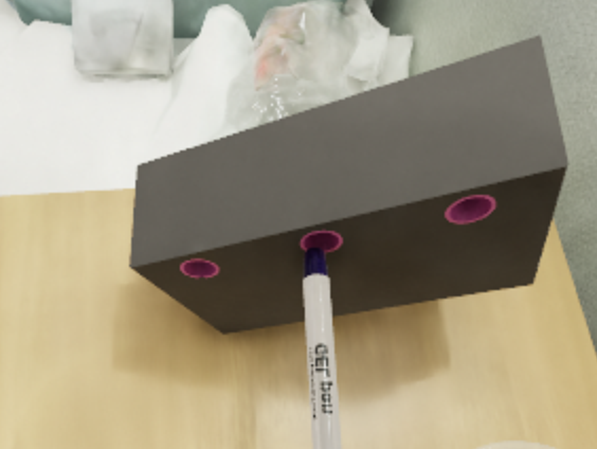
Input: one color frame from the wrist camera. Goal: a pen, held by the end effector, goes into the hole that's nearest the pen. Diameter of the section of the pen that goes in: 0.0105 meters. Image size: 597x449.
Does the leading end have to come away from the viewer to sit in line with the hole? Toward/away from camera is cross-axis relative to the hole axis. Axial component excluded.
No
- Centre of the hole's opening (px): (321, 242)
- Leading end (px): (314, 249)
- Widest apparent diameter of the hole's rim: 36 px
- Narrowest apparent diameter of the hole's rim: 19 px
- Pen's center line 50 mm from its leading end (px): (320, 364)
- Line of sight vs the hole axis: 59 degrees
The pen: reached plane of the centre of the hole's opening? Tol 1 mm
Yes
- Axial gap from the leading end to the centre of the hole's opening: 0.5 mm
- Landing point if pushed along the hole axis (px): (314, 248)
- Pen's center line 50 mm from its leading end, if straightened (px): (319, 366)
